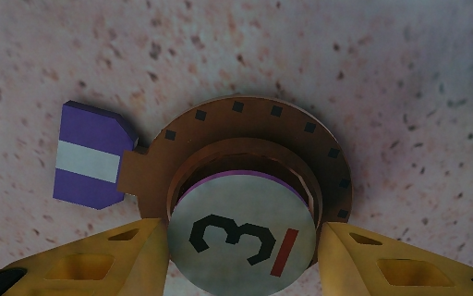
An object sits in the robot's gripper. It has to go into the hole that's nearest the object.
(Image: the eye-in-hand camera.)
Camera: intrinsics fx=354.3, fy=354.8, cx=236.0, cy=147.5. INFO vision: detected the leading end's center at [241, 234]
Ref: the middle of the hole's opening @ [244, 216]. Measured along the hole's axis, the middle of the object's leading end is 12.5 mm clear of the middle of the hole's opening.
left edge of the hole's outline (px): [176, 215]
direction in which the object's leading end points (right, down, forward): [0.02, -0.37, 0.93]
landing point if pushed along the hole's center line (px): [241, 210]
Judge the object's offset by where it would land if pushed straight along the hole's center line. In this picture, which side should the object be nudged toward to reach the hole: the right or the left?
It should be nudged toward the right.
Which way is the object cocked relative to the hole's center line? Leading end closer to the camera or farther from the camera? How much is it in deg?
1° farther
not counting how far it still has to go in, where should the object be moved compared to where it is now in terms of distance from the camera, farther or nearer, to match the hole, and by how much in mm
farther, 2 mm
